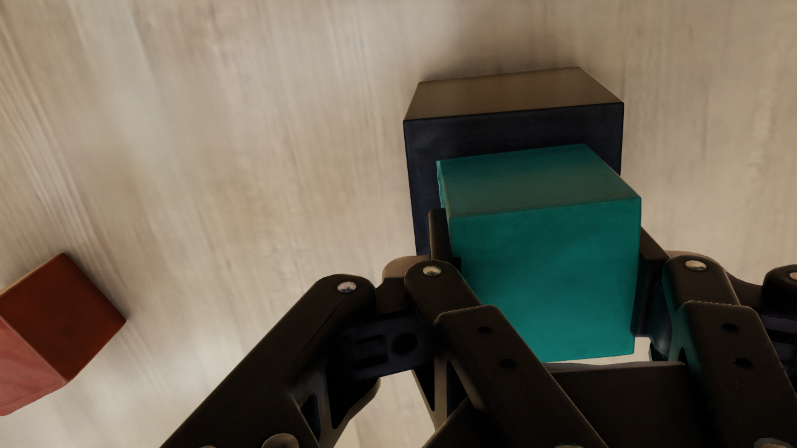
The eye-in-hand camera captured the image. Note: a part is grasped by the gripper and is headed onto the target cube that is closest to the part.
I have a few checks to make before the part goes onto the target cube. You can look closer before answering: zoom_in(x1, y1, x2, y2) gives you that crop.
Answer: zoom_in(330, 0, 770, 440)
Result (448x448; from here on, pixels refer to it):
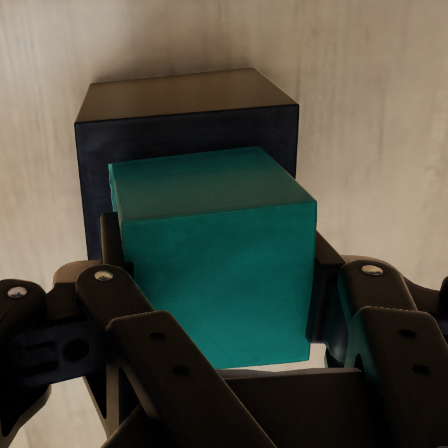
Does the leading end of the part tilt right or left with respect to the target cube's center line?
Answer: Left
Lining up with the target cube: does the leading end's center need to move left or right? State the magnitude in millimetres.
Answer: Right, 0.6 mm
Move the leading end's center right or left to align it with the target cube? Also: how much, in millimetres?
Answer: Right, 0.6 mm
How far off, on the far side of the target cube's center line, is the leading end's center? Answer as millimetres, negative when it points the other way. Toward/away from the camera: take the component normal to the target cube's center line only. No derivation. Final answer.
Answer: 0.5
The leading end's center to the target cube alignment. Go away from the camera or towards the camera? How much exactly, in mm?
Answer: Towards, 0.5 mm
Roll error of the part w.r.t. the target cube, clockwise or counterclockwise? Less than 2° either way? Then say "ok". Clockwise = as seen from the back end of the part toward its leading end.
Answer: ok
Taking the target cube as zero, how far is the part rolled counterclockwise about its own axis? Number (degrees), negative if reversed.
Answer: 1
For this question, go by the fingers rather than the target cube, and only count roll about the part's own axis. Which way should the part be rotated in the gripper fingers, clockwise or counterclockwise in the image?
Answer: Clockwise
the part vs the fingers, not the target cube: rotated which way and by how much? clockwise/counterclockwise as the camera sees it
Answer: counterclockwise, 5°
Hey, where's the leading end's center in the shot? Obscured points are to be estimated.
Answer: (185, 222)
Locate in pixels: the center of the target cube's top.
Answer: (186, 216)
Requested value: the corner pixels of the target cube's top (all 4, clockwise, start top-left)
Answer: (72, 121), (301, 103), (289, 301), (92, 308)
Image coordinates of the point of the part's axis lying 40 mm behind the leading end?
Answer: (212, 286)
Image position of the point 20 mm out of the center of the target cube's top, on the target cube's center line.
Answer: (192, 244)
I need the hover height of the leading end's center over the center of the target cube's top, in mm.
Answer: 3.5 mm
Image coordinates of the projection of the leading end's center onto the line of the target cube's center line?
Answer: (187, 220)
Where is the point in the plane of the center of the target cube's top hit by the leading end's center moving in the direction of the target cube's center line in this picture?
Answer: (184, 217)
